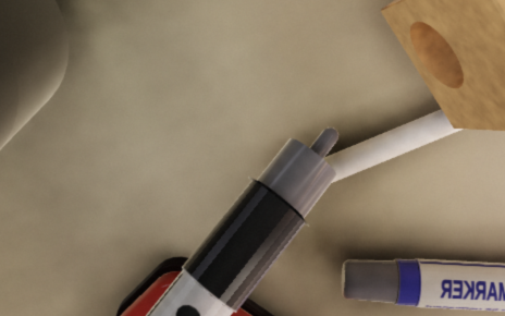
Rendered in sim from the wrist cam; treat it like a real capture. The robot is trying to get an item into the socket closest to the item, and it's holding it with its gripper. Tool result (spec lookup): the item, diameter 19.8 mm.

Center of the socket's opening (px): (435, 55)
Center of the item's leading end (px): (335, 129)
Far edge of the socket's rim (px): (423, 64)
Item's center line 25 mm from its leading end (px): (275, 204)
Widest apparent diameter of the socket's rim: 80 px
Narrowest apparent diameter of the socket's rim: 32 px
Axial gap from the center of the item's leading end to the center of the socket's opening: 32.3 mm
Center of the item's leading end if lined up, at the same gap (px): (338, 123)
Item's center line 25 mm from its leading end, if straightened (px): (257, 184)
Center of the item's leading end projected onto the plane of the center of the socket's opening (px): (429, 62)
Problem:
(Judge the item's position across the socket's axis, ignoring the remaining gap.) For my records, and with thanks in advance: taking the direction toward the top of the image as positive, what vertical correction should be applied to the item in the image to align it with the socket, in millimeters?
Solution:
+0.6 mm
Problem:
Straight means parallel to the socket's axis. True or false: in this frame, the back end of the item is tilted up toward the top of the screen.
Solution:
False
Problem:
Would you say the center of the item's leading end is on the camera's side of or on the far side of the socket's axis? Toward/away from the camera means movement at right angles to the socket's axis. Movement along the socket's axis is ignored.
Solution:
Far side
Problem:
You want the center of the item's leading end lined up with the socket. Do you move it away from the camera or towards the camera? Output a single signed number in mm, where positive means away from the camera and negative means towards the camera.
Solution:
-6.7
